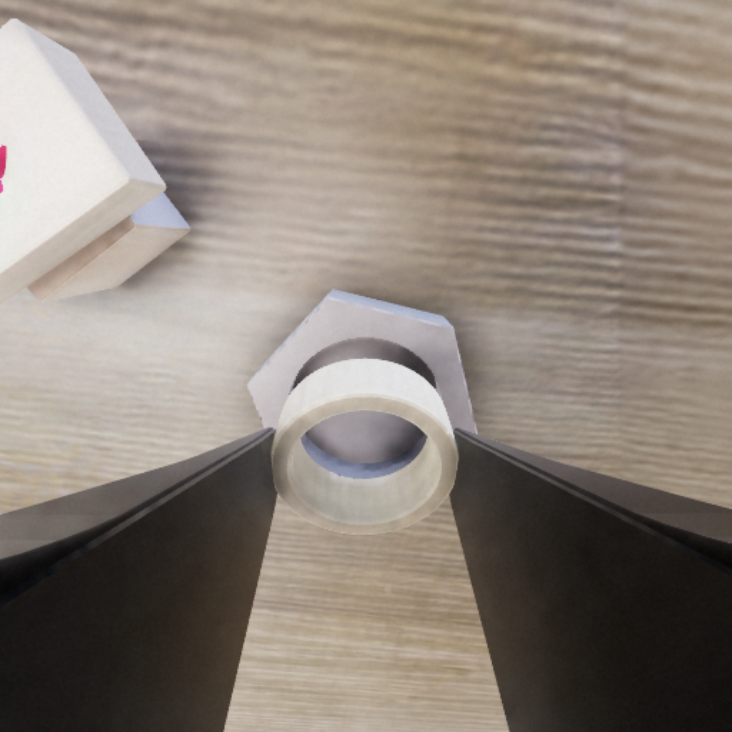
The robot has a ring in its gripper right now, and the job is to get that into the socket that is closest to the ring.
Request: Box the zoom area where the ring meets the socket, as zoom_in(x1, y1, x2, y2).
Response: zoom_in(250, 240, 590, 580)
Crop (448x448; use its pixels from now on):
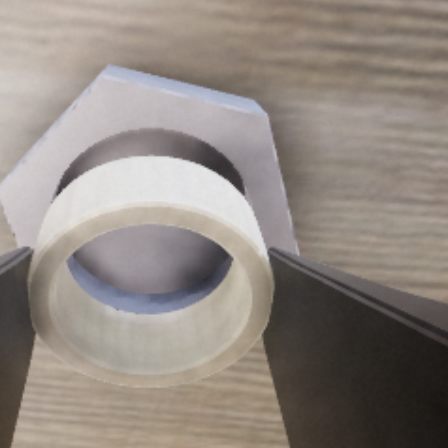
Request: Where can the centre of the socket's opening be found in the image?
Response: (151, 226)
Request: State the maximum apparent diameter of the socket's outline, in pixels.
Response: 204
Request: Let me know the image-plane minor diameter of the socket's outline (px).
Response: 185
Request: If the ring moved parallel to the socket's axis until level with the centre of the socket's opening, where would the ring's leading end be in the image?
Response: (149, 217)
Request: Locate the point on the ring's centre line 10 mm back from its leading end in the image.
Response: (150, 286)
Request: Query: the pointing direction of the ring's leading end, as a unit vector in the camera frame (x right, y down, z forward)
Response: [-0.01, -0.49, 0.87]
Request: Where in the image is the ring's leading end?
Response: (149, 251)
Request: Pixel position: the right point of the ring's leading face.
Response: (259, 250)
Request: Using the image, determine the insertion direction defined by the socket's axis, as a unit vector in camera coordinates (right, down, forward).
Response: [0.00, -0.31, 0.95]
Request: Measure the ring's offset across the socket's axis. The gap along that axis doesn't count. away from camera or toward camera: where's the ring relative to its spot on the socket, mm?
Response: toward camera, 2 mm
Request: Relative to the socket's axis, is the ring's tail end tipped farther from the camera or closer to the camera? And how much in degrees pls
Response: 11° farther
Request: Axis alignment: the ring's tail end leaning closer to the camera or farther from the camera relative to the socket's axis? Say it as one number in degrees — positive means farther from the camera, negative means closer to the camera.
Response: 11
